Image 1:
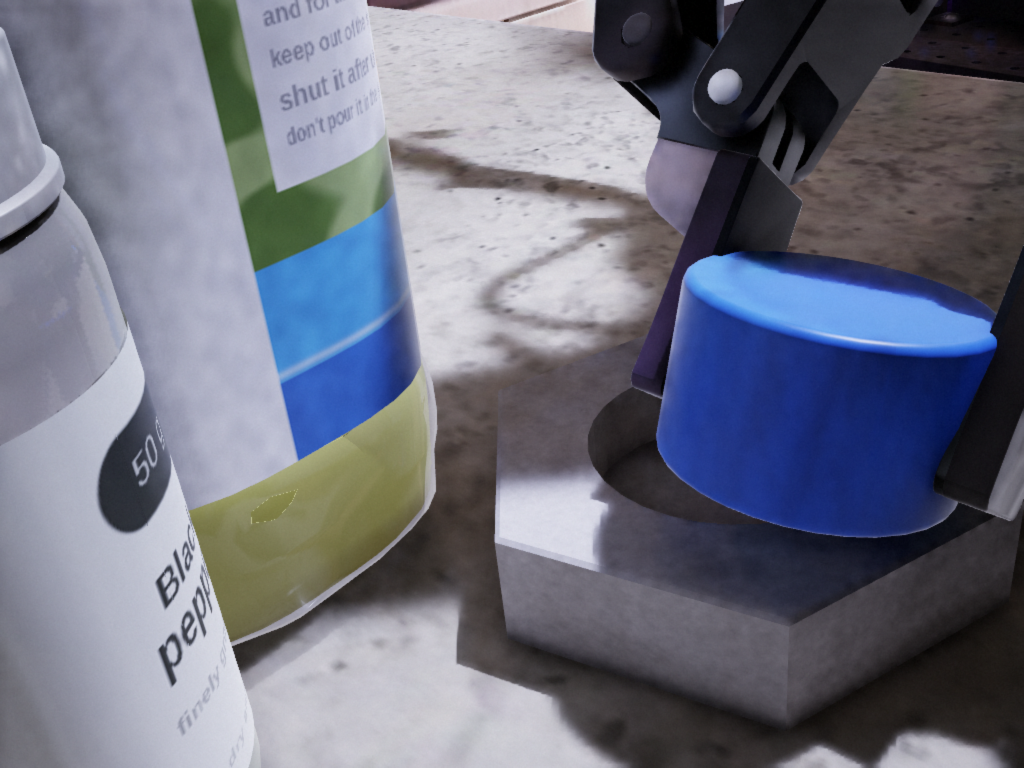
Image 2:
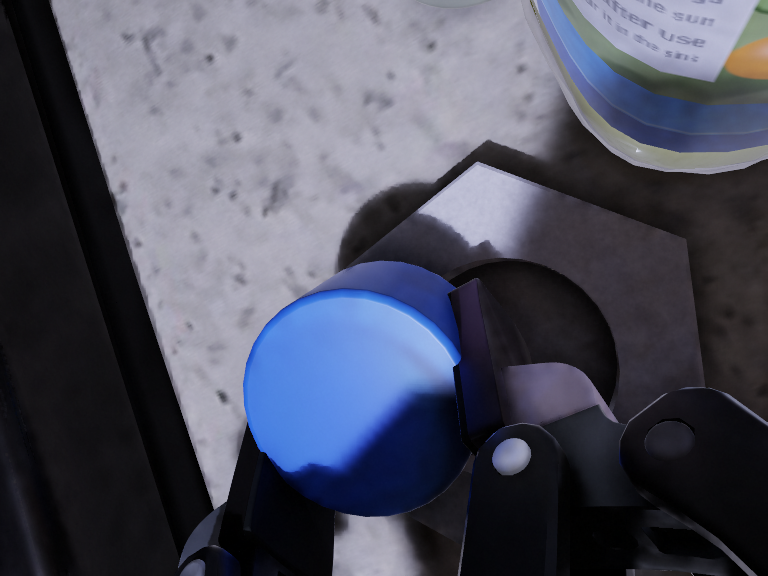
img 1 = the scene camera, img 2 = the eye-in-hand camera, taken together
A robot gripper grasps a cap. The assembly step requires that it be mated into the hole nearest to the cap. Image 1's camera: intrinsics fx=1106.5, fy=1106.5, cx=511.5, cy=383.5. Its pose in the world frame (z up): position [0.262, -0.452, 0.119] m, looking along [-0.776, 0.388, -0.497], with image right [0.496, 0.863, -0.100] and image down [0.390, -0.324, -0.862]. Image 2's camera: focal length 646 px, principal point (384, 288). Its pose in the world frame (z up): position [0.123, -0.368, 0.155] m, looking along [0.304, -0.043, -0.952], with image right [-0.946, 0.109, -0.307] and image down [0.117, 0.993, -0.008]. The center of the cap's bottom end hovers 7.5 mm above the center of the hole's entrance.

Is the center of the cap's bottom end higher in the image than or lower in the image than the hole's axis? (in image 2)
Higher
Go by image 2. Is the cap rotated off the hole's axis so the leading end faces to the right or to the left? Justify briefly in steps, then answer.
Leading end at (391, 358)
20 mm back along its center line: (364, 395)
If it were straight, that would be at (357, 369)
The difference has a component of 5.6 px to the right
At about 5.27 px/mm, that's 5.6 / 5.27 = 1.1 mm
Its rear end leans asin(1.1 / 20) = 3° that way, so its leading end points to the left
Answer: Left
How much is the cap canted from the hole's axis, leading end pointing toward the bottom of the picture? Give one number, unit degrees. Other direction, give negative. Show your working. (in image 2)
Leading end at (391, 358)
20 mm back along its center line: (364, 395)
If it were straight, that would be at (357, 369)
The difference has a component of 26.6 px toward the bottom of the picture
At about 5.6 px/mm, that's 26.6 / 5.6 = 4.8 mm
Its rear end leans asin(4.8 / 20) = 14° that way, so its leading end points toward the top of the picture
Answer: -14
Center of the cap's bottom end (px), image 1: (802, 467)
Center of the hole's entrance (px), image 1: (730, 436)
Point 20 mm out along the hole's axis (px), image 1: (730, 326)
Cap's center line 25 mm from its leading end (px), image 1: (838, 299)
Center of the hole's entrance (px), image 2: (501, 368)
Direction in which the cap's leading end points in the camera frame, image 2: [0.25, -0.23, 0.94]
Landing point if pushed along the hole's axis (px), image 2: (401, 355)
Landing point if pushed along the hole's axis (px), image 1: (800, 509)
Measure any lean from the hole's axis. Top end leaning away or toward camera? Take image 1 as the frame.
away
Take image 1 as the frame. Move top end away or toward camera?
toward
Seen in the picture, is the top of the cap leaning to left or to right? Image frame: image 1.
right
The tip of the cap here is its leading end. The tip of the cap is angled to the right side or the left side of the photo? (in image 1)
It is angled to the left side.
